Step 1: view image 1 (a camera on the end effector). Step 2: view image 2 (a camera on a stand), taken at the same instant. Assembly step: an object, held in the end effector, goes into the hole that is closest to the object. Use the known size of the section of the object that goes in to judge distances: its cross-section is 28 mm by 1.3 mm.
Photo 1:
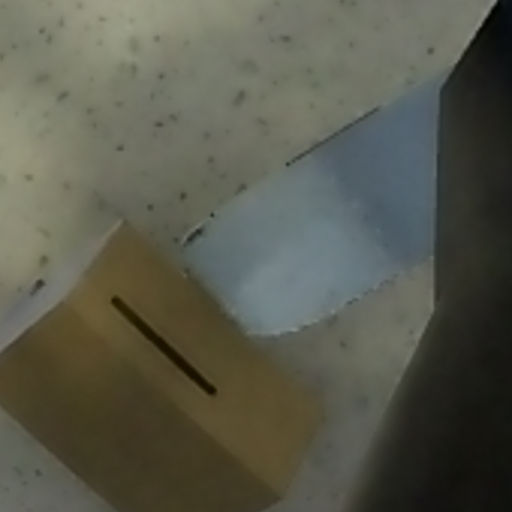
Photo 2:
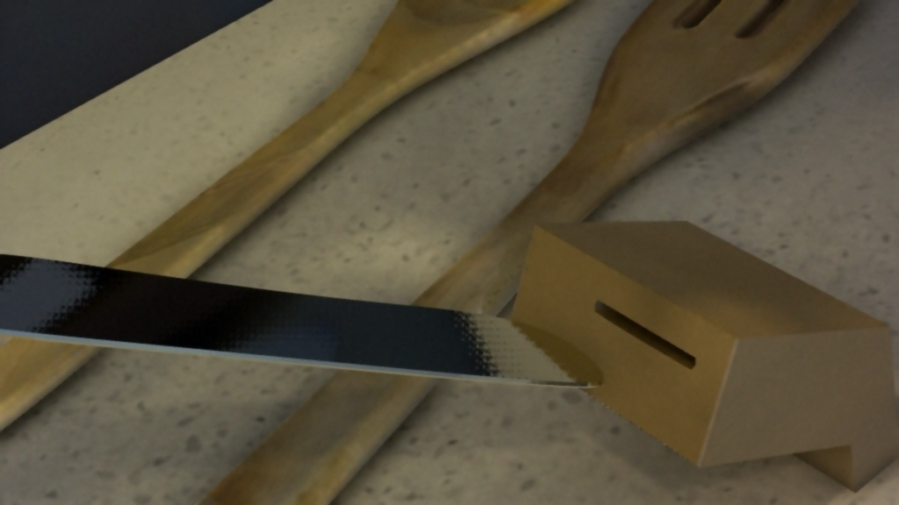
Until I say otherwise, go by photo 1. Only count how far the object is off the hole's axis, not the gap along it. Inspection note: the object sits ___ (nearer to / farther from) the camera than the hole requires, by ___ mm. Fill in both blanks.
Farther from, 2.3 mm
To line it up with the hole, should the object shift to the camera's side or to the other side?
the camera's side
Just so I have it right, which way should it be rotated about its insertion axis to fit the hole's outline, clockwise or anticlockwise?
Anticlockwise
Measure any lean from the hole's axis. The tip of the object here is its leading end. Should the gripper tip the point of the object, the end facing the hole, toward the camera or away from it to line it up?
Toward the camera
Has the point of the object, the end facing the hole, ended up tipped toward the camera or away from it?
Away from it
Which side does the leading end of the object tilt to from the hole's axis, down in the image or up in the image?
up
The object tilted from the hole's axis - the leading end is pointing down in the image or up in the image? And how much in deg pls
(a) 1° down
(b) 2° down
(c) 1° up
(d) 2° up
d
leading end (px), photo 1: (206, 304)
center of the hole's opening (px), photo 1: (164, 347)
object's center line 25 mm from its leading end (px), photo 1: (266, 265)
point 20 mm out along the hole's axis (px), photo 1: (213, 312)
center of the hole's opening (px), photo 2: (643, 334)
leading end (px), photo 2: (584, 355)
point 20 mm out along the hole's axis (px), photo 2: (571, 339)
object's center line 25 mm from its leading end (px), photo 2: (493, 348)
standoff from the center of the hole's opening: 16.9 mm
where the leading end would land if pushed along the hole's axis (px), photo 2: (644, 350)
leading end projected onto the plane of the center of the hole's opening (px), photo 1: (165, 333)
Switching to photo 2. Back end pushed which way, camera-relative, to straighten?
Away from the camera.
